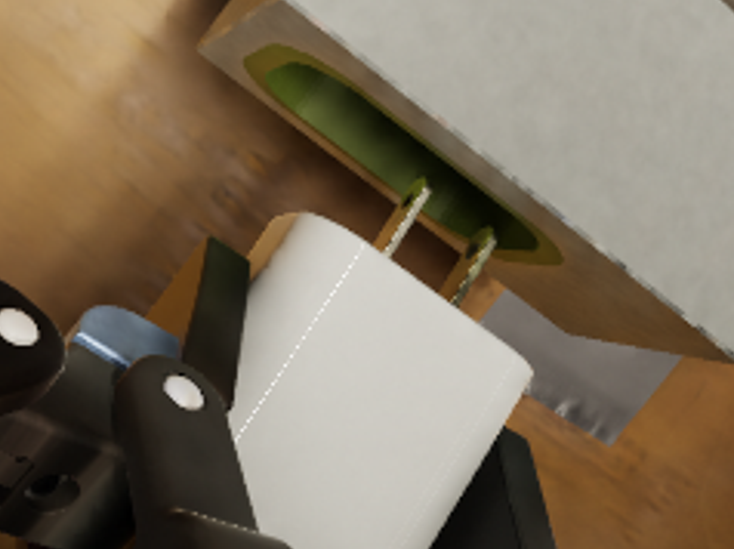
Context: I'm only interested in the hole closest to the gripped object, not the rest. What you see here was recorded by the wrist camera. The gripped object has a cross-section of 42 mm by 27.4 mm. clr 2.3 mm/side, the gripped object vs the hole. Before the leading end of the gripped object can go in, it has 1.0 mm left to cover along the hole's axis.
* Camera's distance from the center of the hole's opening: 18.0 cm
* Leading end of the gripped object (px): (458, 205)
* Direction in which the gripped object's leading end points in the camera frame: [0.53, -0.79, 0.31]
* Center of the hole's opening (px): (399, 161)
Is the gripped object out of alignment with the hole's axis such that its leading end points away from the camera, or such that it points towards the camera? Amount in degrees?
Away, 4°
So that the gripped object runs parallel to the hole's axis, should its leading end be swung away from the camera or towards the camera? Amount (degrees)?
Towards, 4°
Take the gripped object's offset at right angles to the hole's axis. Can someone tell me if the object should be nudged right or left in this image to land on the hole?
It should be nudged left.
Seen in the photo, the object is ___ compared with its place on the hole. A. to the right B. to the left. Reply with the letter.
A
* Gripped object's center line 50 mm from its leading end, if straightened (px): (268, 489)
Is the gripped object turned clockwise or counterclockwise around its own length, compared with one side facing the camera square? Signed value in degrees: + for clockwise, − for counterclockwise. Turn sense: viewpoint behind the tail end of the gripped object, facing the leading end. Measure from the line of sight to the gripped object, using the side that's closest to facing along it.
19
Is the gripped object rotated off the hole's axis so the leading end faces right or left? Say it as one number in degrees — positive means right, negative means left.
-1
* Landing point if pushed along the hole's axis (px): (462, 199)
